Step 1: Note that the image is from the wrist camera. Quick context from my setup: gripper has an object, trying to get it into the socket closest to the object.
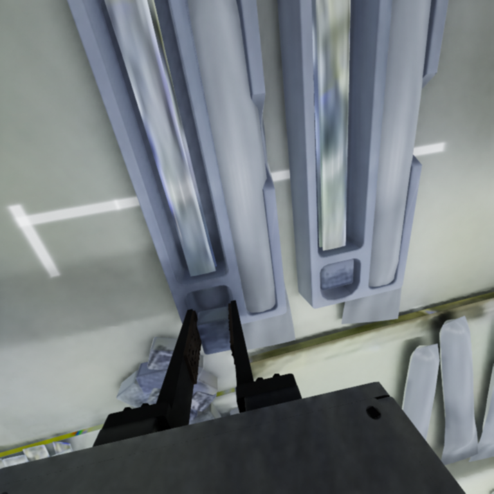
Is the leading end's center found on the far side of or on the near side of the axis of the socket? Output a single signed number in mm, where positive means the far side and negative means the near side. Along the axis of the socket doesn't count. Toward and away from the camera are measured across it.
15.0
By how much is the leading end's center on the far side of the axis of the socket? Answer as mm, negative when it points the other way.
15.0
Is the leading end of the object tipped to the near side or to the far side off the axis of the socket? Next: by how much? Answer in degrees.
0°
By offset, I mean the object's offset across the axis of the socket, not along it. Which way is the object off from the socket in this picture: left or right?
right
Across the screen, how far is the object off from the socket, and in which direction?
5.1 mm to the right
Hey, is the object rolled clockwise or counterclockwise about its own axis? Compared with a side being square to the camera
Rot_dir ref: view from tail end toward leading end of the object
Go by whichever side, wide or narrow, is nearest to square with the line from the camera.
counterclockwise
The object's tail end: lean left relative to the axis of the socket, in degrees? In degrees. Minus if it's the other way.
3
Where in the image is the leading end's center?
[217, 322]
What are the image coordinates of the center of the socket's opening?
[210, 306]
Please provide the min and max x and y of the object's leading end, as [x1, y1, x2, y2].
[197, 304, 236, 339]
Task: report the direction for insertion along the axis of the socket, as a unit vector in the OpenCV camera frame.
[-0.16, -0.38, 0.91]
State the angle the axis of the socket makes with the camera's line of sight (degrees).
37
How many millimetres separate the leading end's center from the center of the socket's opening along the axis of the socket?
2.7 mm
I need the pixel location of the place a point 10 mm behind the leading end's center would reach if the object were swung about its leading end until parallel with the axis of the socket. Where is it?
[218, 331]
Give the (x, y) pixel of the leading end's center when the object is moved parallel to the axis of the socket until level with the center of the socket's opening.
[217, 320]
